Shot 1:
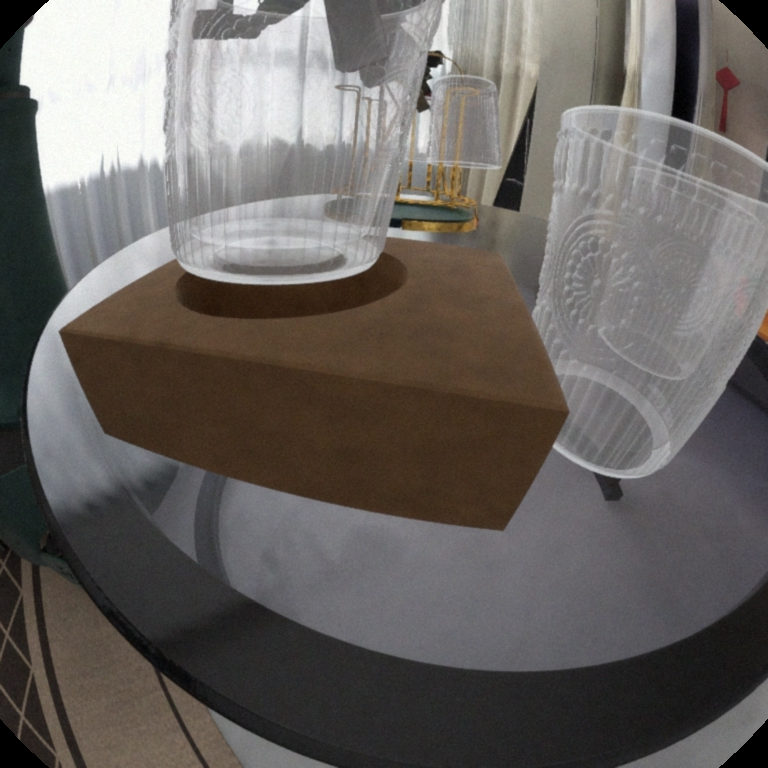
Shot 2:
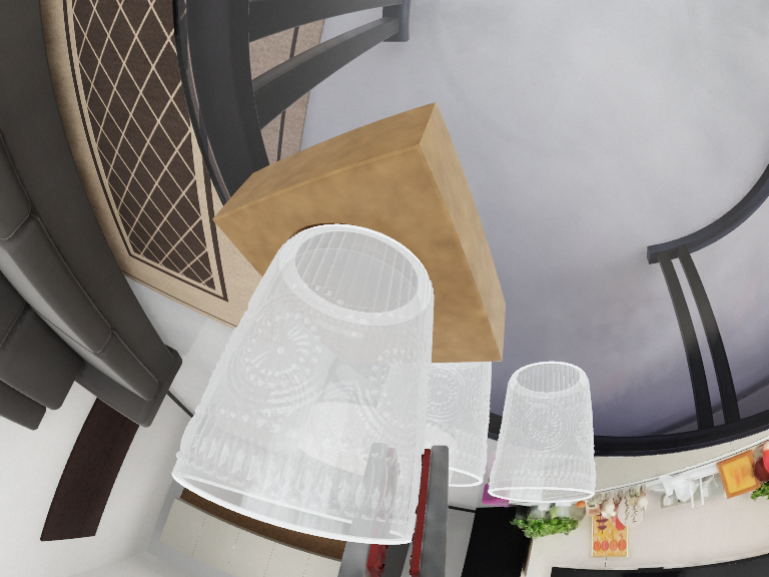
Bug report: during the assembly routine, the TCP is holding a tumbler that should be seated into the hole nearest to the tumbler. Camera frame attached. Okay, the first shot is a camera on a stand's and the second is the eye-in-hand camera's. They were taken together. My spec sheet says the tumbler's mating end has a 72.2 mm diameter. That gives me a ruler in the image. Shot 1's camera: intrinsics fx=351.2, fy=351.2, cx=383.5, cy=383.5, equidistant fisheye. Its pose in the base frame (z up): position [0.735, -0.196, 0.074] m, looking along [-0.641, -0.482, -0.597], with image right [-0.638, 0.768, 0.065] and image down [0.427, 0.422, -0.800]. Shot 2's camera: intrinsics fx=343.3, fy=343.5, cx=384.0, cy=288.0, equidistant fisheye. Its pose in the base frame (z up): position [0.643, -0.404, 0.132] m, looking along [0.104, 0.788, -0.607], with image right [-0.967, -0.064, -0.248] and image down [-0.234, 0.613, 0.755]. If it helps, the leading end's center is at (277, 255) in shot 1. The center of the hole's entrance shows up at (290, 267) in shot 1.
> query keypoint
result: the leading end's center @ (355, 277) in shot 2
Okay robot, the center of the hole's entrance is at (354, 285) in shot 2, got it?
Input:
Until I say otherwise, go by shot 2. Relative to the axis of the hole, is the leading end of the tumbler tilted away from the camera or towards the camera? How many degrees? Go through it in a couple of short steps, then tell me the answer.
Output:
If it were straight, the tumbler would be seen about 53° from end-on
It's seen about 54° from end-on
Its rear end leans 54 - 53 = 1° away from the camera, so its leading end points towards the camera
Answer: towards, 1°

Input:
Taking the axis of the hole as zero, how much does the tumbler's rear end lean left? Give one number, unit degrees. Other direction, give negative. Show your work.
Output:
Leading end at (355, 277)
50 mm back along its center line: (324, 386)
If it were straight, that would be at (313, 381)
The difference has a component of 11.5 px right
At about 2.83 px/mm, that's 11.5 / 2.83 = 4.1 mm
Its rear end leans asin(4.1 / 50) = 5° that way, so its leading end points left
Answer: -5

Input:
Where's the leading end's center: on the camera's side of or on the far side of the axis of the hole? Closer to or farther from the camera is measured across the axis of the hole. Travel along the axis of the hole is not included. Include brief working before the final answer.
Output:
Shot 2: leading end at (355, 277), hole at (354, 285)
Shot 1: leading end at (277, 255), hole at (290, 267)
Let g be the gap along the axis, d the offset away from shot 2's camera, and s the offset to the right in shot 2
s ≈ -0.9 mm
In shot 2 it looks -3.5 mm out along the axis: 0.81 g + 0.59 d = -3.5
In shot 1 it looks 4.4 mm out along the axis: 0.95 g - 0.28 d + 0.11 s = 4.4
Solving: g = 2.1 mm, d = -8.9 mm
Answer: camera's side
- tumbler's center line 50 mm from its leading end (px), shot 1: (289, 102)
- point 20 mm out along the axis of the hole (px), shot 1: (288, 204)
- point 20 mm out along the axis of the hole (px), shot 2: (339, 321)
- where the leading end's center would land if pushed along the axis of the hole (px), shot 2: (356, 273)
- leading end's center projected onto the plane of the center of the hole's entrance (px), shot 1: (277, 261)
